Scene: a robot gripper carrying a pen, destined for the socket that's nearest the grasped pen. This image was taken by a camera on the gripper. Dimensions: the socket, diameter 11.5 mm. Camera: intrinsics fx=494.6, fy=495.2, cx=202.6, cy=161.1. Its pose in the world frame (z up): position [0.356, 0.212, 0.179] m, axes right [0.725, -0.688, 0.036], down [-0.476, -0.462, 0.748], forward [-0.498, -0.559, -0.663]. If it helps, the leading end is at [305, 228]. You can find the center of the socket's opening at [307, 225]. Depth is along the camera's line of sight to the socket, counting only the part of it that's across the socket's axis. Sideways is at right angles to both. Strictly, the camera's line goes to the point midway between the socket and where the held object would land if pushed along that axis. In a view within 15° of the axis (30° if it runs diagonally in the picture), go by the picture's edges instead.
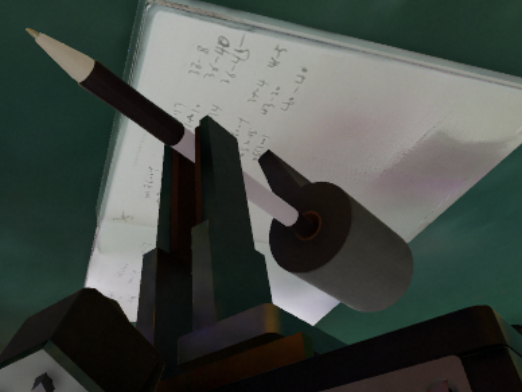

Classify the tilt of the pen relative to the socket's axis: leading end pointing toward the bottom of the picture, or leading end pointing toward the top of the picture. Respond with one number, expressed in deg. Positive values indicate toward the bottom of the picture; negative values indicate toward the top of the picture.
1
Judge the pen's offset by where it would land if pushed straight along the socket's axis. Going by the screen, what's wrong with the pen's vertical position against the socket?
It's low
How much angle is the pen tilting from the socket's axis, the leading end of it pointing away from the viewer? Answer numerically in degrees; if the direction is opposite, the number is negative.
1
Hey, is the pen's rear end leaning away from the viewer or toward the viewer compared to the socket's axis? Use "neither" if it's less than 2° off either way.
neither
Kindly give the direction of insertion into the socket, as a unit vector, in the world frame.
[0.00, -1.00, 0.00]
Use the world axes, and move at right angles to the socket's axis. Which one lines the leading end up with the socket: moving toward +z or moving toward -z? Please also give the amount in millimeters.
-z, 1.1 mm
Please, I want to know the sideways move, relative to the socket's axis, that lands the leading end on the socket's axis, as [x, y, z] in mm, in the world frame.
[1.1, 0.0, -1.1]
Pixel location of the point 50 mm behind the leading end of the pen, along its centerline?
[232, 176]
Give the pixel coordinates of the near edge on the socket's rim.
[316, 231]
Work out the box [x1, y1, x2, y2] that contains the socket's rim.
[296, 213, 319, 238]
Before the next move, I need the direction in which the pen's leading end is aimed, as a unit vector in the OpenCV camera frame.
[0.67, 0.47, 0.58]
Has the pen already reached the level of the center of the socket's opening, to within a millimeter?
yes
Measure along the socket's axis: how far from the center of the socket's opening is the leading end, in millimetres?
0.2 mm
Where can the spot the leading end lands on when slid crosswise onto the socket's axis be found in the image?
[307, 225]
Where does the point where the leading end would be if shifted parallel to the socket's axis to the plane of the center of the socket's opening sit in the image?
[306, 228]
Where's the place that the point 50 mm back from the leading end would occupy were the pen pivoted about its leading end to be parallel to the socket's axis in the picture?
[229, 176]
